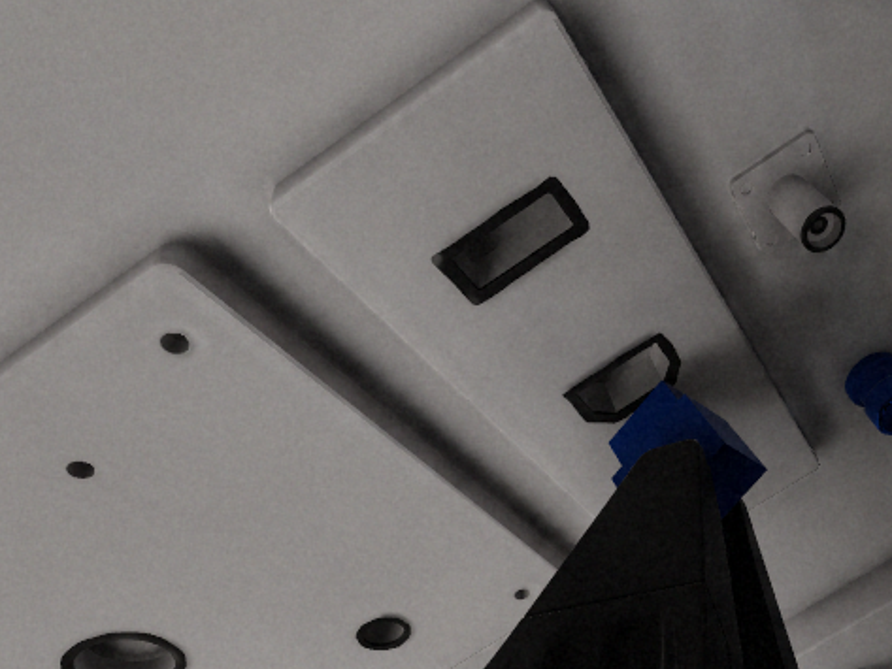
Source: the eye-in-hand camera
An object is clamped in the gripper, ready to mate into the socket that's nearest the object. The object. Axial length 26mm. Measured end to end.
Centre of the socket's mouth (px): [628, 384]
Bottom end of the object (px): [648, 420]
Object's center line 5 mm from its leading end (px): [658, 434]
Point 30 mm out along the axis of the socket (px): [673, 487]
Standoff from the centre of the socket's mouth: 5.9 mm
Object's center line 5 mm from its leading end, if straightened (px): [655, 436]
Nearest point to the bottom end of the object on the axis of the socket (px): [636, 402]
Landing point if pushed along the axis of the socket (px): [640, 402]
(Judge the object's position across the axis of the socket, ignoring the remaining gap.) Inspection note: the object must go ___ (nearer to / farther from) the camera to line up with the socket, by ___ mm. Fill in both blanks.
Nearer to, 5.5 mm
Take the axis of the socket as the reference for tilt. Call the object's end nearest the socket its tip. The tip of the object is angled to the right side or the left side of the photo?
It is angled to the left side.
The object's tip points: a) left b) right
a
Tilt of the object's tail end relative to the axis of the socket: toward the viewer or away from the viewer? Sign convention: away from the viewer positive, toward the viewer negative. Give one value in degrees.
-1
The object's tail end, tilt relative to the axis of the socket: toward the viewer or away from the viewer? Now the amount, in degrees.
Toward, 1°
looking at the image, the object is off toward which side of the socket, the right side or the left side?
the right side
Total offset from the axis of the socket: 5.5 mm
